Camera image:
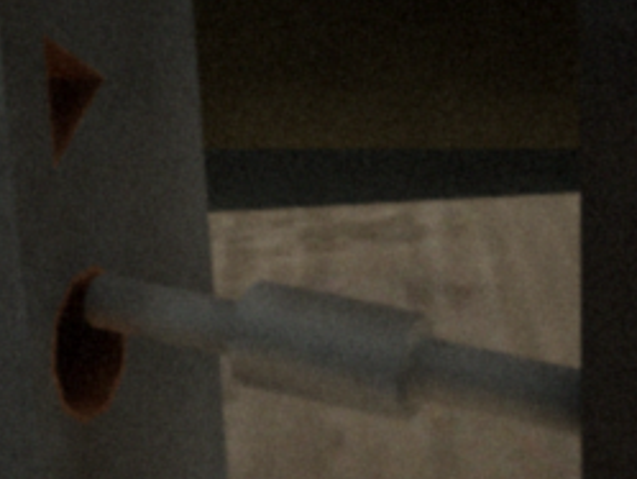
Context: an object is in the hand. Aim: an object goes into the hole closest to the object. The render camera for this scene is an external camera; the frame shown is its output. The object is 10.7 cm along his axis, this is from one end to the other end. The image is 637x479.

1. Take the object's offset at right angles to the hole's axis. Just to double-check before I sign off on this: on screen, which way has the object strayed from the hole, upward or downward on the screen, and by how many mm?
Upward, 4.0 mm
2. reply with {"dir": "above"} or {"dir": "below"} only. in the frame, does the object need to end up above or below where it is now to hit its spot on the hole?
{"dir": "below"}
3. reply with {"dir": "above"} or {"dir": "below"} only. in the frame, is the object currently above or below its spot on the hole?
{"dir": "above"}
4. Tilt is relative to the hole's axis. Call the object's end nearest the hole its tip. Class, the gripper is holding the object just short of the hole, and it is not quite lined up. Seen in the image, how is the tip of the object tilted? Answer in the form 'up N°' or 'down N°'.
up 7°
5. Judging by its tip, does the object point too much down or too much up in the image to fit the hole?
up
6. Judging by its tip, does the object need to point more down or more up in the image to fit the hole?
down
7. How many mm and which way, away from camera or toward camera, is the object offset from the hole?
1.4 mm toward the camera.
